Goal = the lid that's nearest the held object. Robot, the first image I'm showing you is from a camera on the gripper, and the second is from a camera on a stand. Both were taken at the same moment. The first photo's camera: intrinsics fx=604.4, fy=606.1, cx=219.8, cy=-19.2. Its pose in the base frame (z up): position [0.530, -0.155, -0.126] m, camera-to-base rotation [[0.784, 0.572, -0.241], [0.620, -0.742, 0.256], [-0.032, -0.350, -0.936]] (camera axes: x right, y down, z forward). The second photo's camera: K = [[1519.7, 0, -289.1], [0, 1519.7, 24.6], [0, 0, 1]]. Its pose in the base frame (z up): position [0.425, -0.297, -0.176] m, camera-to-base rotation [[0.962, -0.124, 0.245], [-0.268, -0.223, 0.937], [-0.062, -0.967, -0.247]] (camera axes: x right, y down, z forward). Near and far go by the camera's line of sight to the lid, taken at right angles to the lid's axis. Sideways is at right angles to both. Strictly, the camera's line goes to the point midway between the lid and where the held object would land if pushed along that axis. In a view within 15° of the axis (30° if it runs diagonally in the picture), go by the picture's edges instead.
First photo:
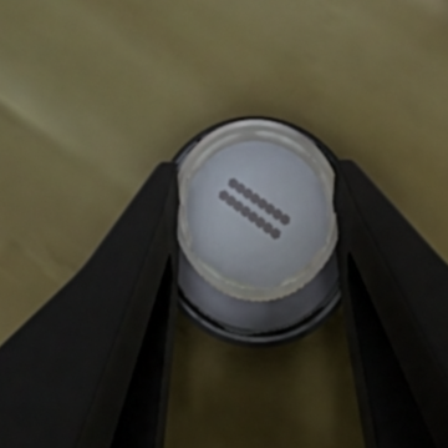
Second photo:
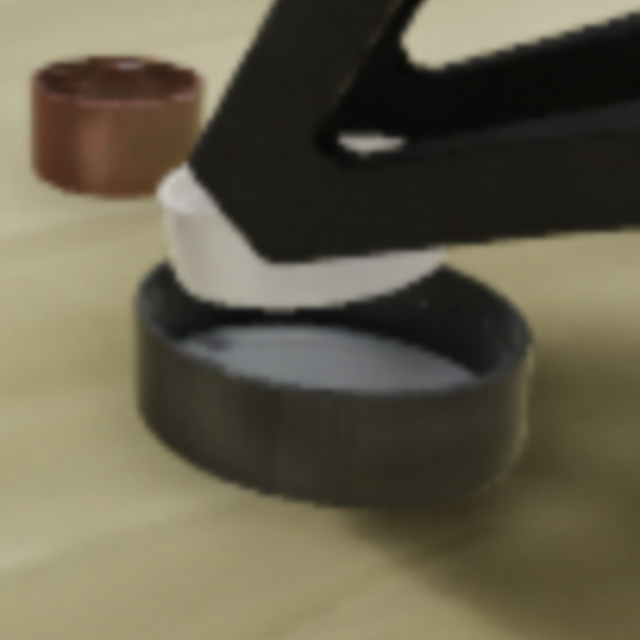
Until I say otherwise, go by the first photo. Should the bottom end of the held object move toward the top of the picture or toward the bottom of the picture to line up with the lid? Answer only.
down
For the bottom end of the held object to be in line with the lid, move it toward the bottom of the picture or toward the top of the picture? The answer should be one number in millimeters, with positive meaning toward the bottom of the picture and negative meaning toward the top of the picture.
2.1
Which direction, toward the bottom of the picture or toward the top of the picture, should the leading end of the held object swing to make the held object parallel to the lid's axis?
up
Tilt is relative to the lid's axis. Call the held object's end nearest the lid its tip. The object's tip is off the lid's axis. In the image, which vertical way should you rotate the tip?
Up
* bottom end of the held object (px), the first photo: [256, 214]
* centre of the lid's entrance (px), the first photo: [256, 225]
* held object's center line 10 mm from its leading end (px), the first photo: [256, 202]
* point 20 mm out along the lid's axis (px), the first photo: [258, 228]
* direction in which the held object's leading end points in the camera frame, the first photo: [0.04, 0.53, 0.85]
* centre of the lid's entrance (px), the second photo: [324, 308]
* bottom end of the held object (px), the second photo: [307, 262]
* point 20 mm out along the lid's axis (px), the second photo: [330, 147]
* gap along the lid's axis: 5.4 mm
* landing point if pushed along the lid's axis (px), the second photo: [305, 304]
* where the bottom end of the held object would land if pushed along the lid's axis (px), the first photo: [255, 213]
